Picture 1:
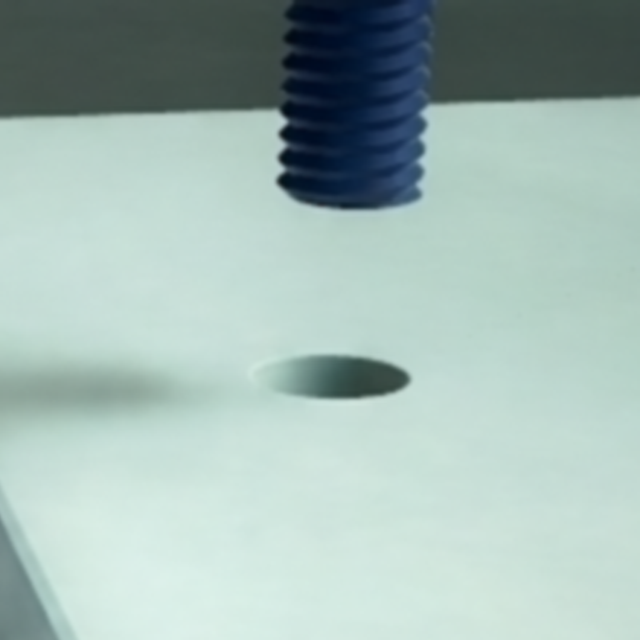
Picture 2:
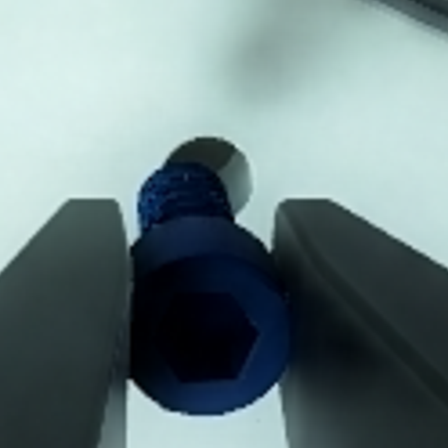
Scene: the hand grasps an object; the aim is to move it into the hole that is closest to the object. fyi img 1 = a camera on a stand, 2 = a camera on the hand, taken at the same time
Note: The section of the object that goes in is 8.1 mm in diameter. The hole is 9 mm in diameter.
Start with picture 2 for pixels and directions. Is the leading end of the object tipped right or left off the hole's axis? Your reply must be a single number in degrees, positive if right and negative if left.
0
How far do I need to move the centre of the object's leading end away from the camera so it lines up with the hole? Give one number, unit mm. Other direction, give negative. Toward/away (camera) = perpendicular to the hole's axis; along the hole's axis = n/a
3
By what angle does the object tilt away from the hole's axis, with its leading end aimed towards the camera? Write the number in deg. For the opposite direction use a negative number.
-1
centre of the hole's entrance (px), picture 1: (330, 374)
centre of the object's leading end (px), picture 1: (349, 192)
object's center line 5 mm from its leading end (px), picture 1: (354, 101)
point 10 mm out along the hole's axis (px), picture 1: (339, 203)
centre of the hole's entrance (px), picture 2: (207, 181)
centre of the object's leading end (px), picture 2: (182, 201)
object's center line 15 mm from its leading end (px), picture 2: (193, 265)
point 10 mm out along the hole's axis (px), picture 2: (216, 218)
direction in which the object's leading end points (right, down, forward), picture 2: [0.04, -0.24, 0.97]
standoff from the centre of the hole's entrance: 12 mm
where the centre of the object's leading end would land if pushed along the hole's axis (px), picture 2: (174, 160)
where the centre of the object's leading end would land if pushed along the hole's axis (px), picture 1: (337, 394)
